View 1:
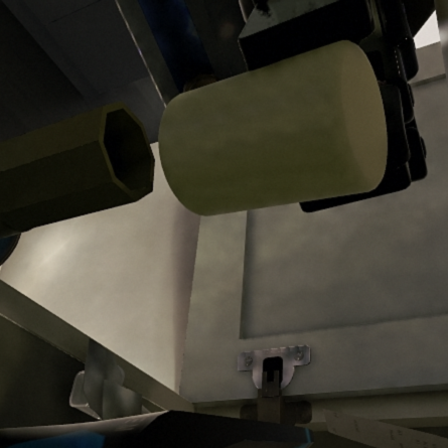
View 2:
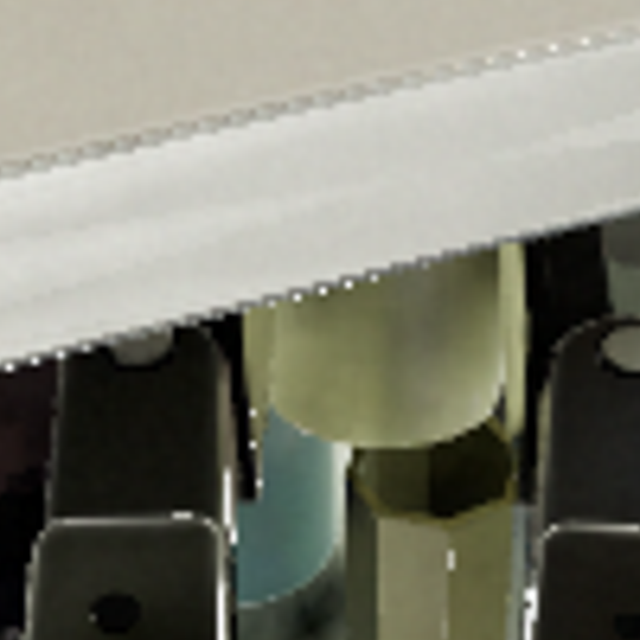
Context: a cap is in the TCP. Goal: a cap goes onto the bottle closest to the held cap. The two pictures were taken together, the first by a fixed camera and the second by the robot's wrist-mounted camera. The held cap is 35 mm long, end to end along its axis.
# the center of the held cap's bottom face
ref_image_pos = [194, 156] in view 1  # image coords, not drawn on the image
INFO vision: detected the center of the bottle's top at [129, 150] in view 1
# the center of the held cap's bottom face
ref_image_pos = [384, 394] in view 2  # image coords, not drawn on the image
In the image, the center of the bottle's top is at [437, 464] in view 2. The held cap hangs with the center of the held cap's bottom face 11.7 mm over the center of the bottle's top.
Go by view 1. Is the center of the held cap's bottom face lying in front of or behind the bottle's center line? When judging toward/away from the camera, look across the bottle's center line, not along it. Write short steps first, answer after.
View 1: leading end at [194, 156], bottle at [129, 150]
View 2: leading end at [384, 394], bottle at [437, 464]
Let g be the gap along the axis, d the offset away from view 1's camera, and s the offset downward in view 1
s ≈ 4.7 mm
In view 1 it looks 12.1 mm out along the axis: 0.88 g + 0.48 d - 0.01 s = 12.1
In view 2 it looks 7.3 mm out along the axis: 0.74 g - 0.63 d + 0.23 s = 7.3
Solving: g = 11.7 mm, d = 3.9 mm
Final answer: behind
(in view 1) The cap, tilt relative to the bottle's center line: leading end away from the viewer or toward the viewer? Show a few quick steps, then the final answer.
If it were straight, the cap would be seen about 68° from end-on
It's seen about 56° from end-on
Its back end leans 68 - 56 = 12° toward the viewer, so its leading end points away from the viewer
Final answer: away
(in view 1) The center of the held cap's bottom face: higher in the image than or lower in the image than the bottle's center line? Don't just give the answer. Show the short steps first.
Leading end at [194, 156], bottle at [129, 150]
Gap along the axis ≈ 11.7 mm
Pushed straight on, it lands at [144, 170]
Its miss has a component of 23.1 px toward the bottom of the picture
Scale that way ≈ 4.96 px/mm
Offset = 23.1 / 4.96 = 4.7 mm
Final answer: lower
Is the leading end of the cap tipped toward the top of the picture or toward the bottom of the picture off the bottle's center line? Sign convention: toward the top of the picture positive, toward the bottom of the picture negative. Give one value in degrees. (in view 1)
+3
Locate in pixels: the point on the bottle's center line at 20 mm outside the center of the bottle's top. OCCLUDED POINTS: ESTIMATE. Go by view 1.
[220, 122]
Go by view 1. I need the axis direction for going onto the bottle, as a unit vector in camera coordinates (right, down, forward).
[-0.89, 0.19, 0.42]
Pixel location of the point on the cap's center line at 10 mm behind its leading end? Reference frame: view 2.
[385, 308]
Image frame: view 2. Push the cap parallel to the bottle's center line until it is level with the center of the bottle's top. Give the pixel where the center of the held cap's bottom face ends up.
[385, 476]
